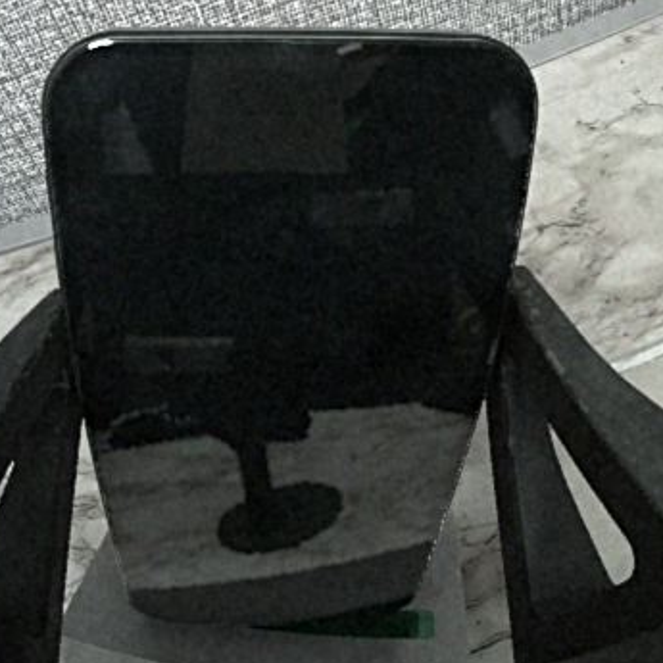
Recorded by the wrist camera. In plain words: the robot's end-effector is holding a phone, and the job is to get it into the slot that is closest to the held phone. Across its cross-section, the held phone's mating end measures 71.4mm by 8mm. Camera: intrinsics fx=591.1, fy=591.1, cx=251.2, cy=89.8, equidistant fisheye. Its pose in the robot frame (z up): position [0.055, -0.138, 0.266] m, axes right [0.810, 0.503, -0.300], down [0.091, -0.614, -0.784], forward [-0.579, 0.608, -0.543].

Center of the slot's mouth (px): [279, 617]
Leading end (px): [272, 615]
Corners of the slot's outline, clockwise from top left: [149, 582], [418, 611], [419, 637], [139, 607]
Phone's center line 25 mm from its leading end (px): [275, 570]
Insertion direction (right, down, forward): [-0.01, 0.99, 0.14]
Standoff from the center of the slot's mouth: 0.07 cm
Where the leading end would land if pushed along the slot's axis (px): [272, 616]
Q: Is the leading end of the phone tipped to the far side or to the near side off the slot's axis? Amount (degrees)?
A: 4° to the far side
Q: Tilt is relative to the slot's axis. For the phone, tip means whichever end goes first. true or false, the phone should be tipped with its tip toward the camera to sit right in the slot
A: true
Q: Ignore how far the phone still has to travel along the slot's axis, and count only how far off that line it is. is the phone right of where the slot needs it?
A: no
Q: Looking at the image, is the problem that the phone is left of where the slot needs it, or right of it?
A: It's left of it.
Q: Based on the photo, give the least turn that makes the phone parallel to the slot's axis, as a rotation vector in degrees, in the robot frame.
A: [-3, -2, 1]
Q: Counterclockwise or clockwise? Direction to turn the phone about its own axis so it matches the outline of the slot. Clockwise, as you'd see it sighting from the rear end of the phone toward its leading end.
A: Clockwise
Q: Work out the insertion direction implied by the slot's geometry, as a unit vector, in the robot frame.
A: [0.00, -0.53, -0.85]
